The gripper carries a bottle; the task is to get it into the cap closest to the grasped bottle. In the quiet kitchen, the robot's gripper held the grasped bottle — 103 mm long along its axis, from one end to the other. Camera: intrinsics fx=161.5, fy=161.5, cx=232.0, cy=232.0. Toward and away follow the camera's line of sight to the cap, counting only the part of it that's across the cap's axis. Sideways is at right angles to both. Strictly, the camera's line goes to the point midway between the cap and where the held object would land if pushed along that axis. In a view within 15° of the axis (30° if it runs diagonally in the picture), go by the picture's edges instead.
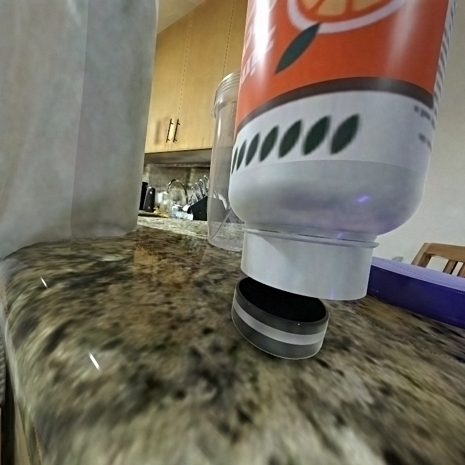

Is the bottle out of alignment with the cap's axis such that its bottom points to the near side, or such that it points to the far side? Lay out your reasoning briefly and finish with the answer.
If it were straight, the bottle would be seen about 74° from end-on
It's seen about 76° from end-on
Its back end leans 76 - 74 = 2° to the far side, so its bottom points to the near side
Final answer: Near side
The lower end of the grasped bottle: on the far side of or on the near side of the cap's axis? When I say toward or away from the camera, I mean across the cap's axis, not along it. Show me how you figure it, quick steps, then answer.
Bottom at (295, 273), cap at (279, 293)
Gap along the axis ≈ 15.8 mm
Pushed straight in, it lands at (285, 316)
Its miss has a component of 19.5 px to the near side
Scale that way ≈ 1.16 px/mm
Offset = 19.5 / 1.16 = 16.8 mm
Final answer: Near side
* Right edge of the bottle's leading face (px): (362, 287)
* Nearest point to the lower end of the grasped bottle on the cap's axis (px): (286, 260)
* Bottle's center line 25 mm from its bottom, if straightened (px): (312, 198)
